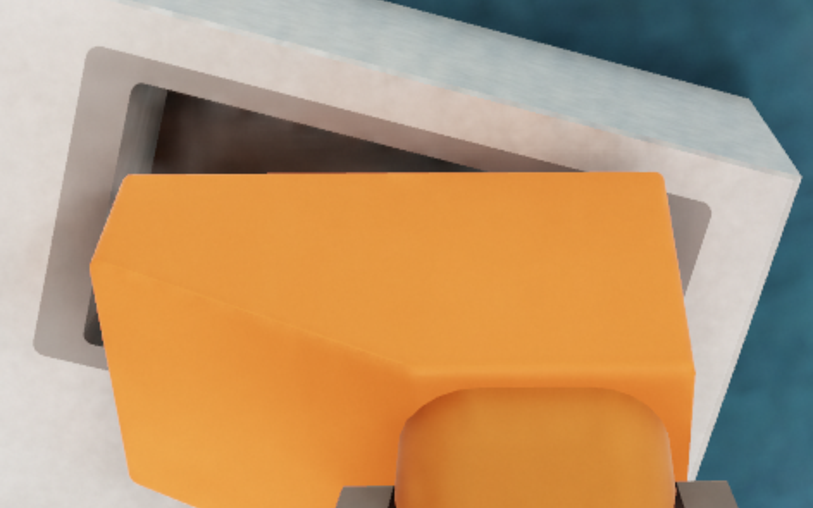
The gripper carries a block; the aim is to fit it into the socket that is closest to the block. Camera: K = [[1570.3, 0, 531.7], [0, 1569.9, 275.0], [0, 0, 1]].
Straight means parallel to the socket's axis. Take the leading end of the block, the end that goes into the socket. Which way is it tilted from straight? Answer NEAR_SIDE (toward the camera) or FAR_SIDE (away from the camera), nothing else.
NEAR_SIDE

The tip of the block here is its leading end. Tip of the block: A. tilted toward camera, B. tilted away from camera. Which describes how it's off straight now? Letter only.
A

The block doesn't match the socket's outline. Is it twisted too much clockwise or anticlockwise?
anticlockwise

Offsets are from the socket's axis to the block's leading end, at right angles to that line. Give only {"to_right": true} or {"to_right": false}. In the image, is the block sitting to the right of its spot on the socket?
{"to_right": true}

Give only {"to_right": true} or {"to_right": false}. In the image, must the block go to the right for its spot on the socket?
{"to_right": false}

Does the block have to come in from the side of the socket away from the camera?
No

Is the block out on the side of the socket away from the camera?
No

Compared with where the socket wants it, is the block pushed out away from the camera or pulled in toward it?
Pulled in
